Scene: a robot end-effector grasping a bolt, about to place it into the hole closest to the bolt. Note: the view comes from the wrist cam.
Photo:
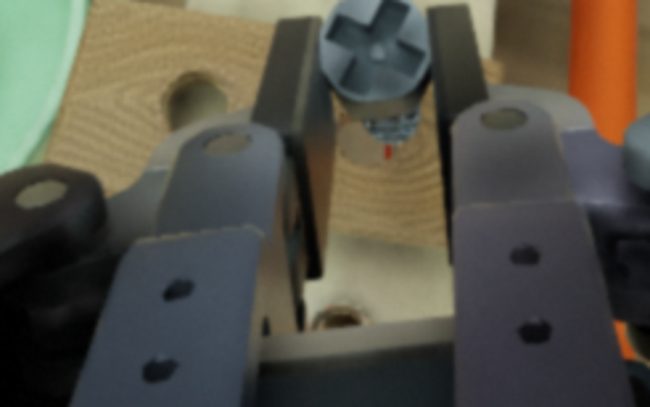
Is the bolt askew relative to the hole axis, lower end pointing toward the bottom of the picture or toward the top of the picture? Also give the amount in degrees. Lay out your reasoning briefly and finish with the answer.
Lower end at [393, 124]
50 mm back along its center line: [376, 49]
If it were straight, that would be at [410, 52]
The difference has a component of 1.8 px toward the top of the picture
At about 6.41 px/mm, that's 1.8 / 6.41 = 0.3 mm
Its top leans asin(0.3 / 50) = 0° that way
Answer: 0°
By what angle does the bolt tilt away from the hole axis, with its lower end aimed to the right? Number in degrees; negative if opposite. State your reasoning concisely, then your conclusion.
Lower end at [393, 124]
50 mm back along its center line: [376, 49]
If it were straight, that would be at [410, 52]
The difference has a component of 34.3 px to the left
At about 6.67 px/mm, that's 34.3 / 6.67 = 5.1 mm
Its top leans asin(5.1 / 50) = 6° that way, so its lower end points to the right
Answer: 6
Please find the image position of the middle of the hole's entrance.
[368, 133]
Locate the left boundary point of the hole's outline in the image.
[336, 132]
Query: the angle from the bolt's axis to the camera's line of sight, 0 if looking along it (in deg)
13°
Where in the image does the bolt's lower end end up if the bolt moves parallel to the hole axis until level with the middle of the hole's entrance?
[391, 135]
